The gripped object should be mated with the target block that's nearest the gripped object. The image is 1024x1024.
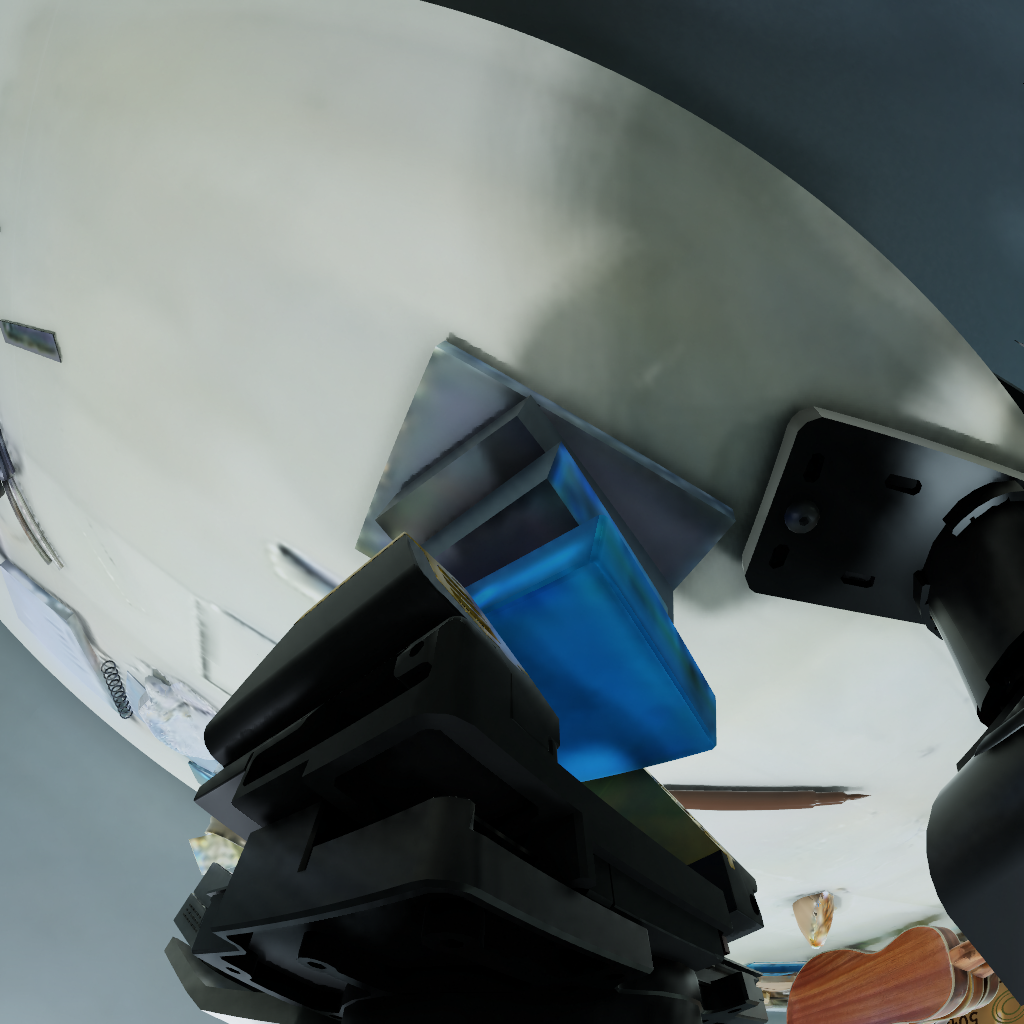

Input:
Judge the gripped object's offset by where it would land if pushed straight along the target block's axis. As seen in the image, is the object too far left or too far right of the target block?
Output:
Too far right
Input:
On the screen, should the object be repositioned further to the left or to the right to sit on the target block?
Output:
It should be repositioned further to the left.
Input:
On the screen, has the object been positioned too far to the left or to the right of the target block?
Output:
It has been positioned too far to the right.
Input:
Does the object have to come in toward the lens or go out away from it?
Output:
in
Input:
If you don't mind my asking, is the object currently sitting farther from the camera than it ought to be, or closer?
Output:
farther
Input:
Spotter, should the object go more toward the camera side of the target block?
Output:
Yes
